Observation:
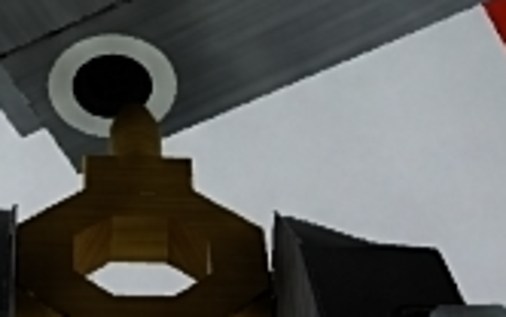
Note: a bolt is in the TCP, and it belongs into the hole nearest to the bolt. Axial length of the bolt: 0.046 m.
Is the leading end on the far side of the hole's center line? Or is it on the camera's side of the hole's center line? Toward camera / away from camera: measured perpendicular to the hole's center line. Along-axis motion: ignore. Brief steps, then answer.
Leading end at x=134, y=115, hole at x=112, y=86
Gap along the axis ≈ 1.6 mm
Pushed straight in, it lands at x=133, y=106
Its miss has a component of 20.9 px away from the camera
Scale that way ≈ 6.78 px/mm
Offset = 20.9 / 6.78 = 3.1 mm
So: Far side
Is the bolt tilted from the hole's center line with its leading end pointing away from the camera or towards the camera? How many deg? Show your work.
Leading end at x=134, y=115
30 mm back along its center line: x=140, y=264
If it were straight, that would be at x=142, y=294
The difference has a component of 27.8 px towards the camera
At about 7.18 px/mm, that's 27.8 / 7.18 = 3.9 mm
Its rear end leans asin(3.9 / 30) = 7° that way, so its leading end points away from the camera
So: Away, 7°
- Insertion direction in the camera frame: [0.03, -0.51, 0.86]
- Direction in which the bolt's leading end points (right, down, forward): [0.04, -0.39, 0.92]
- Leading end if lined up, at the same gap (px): x=112, y=94
